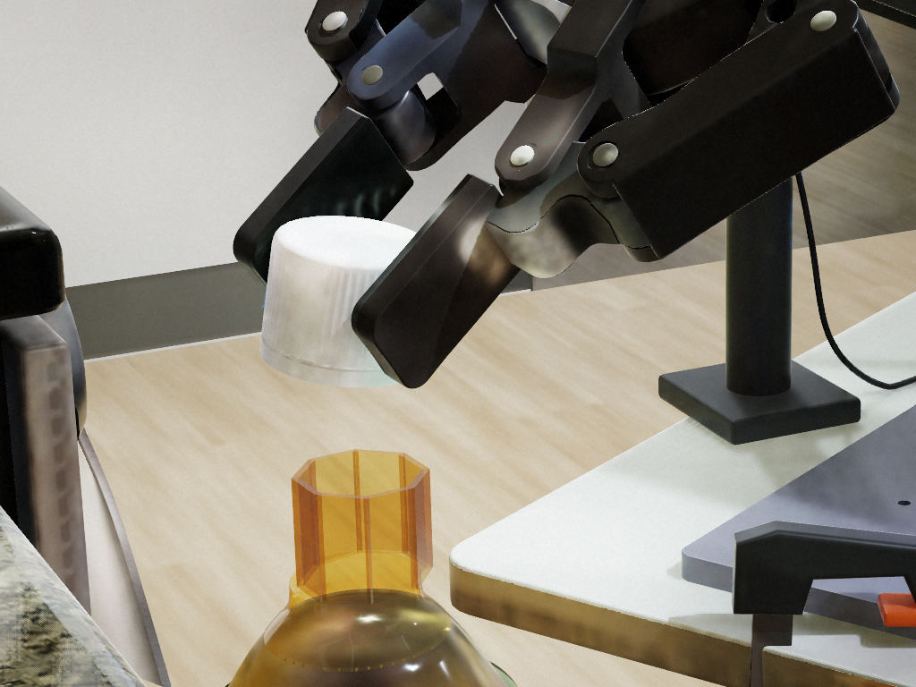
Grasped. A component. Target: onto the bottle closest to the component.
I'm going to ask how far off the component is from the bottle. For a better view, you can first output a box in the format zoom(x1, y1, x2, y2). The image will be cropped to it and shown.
zoom(100, 90, 550, 540)
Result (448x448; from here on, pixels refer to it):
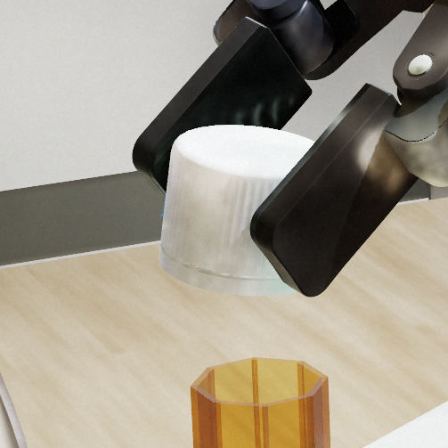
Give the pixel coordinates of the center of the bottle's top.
(259, 381)
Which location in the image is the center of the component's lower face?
(240, 266)
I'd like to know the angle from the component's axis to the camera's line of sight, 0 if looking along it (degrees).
69.5
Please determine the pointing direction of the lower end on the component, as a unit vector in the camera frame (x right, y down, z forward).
[-0.11, 0.93, 0.34]
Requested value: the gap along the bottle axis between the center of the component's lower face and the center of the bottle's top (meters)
0.0214
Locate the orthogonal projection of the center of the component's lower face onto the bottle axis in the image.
(254, 277)
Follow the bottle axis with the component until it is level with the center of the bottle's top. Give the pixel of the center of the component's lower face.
(244, 369)
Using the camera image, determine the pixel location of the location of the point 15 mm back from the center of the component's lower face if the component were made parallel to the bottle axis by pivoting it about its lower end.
(236, 193)
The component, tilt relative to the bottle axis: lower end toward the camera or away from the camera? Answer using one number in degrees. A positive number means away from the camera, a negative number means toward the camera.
1.8
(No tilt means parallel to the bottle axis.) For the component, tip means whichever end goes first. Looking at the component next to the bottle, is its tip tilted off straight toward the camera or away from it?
Its tip is tilted off away from the camera.
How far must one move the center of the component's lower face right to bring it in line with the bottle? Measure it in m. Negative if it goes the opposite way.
0.0027
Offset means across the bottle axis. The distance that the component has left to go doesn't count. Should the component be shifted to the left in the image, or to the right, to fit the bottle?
It should be shifted to the right.
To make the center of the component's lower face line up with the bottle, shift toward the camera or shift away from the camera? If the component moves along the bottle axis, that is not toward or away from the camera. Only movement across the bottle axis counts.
Toward
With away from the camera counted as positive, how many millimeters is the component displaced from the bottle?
6.9 mm
